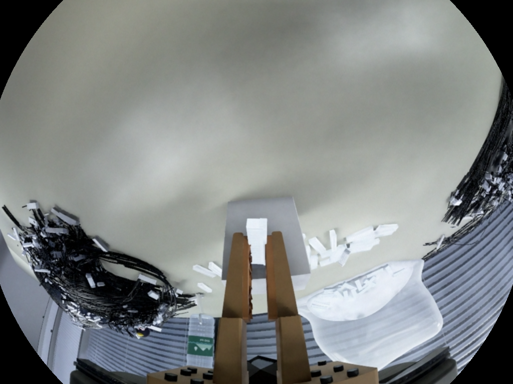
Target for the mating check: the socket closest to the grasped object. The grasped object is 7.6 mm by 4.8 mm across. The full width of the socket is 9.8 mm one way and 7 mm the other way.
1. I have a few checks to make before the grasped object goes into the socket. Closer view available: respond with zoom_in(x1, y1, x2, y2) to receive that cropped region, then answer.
zoom_in(210, 210, 310, 310)
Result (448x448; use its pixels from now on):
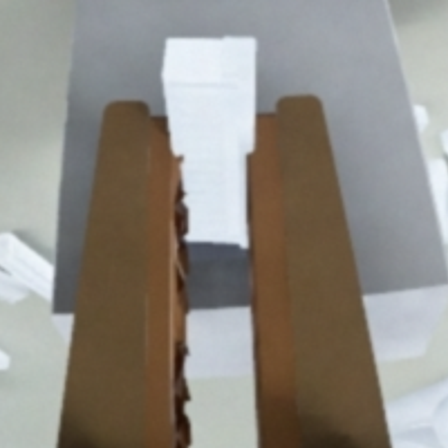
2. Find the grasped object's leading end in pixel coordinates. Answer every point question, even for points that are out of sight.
x=219, y=228
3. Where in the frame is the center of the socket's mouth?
x=204, y=235
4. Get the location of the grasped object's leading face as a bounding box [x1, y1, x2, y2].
[183, 208, 254, 248]
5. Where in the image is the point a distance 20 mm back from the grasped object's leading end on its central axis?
x=213, y=131
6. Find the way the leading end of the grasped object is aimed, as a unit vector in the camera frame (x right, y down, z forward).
[0.04, 0.74, 0.67]
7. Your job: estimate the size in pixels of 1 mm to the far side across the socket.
7.2
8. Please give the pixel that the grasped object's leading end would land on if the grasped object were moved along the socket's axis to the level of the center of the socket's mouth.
x=223, y=257
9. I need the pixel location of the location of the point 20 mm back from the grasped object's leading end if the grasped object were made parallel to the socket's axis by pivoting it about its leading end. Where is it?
x=206, y=130
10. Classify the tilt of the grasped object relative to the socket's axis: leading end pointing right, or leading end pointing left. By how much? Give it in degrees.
2° left
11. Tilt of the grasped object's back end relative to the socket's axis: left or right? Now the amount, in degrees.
2° right
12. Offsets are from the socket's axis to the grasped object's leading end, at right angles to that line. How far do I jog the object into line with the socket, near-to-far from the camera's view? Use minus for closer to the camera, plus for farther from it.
+3.4 mm
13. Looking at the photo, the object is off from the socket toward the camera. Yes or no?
Yes
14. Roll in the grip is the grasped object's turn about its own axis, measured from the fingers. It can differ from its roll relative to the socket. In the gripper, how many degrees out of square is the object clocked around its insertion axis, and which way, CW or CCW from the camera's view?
5° CW
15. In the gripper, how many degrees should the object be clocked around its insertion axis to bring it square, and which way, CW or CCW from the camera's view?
5° CCW
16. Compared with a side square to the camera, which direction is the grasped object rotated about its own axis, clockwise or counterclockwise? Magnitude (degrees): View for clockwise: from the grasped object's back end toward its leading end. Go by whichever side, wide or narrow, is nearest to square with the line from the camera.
7° clockwise
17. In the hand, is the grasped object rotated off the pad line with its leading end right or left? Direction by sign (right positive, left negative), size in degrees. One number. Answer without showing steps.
0
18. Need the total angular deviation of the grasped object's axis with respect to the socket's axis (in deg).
2
